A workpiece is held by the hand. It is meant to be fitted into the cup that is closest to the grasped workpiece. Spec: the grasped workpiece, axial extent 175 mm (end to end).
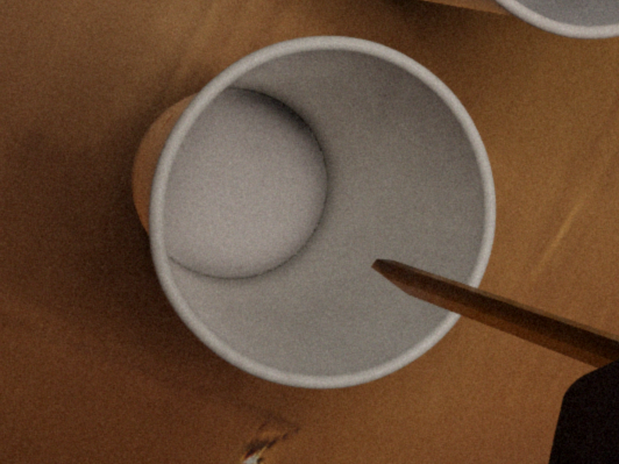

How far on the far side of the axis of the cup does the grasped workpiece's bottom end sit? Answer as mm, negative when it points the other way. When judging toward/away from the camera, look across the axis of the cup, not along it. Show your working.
Leading end at (372, 267), cup at (335, 217)
Gap along the axis ≈ 63.6 mm
Pushed straight in, it lands at (284, 233)
Its miss has a component of 42.7 px nearer to the camera
Scale that way ≈ 3.92 px/mm
Offset = 42.7 / 3.92 = 10.9 mm
So: -10.9
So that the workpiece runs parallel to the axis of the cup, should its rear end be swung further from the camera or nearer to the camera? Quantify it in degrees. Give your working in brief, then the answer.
If it were straight, the workpiece would be seen about 21° from end-on
It's seen about 22° from end-on
Its rear end leans 22 - 21 = 1° further from the camera, so its leading end points nearer to the camera
So: 1° nearer
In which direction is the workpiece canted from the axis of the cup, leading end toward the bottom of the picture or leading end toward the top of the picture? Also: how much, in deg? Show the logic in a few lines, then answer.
Leading end at (372, 267)
50 mm back along its center line: (475, 304)
If it were straight, that would be at (472, 306)
The difference has a component of 2.6 px toward the top of the picture
At about 5.85 px/mm, that's 2.6 / 5.85 = 0.4 mm
Its rear end leans asin(0.4 / 50) = 0° that way
So: 0°
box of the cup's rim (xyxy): [164, 49, 487, 377]
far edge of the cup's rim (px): (477, 268)
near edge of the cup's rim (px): (173, 159)
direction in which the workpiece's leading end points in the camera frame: [-0.50, -0.13, 0.86]
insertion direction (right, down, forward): [-0.49, -0.14, 0.86]
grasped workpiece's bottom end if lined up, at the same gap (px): (432, 247)
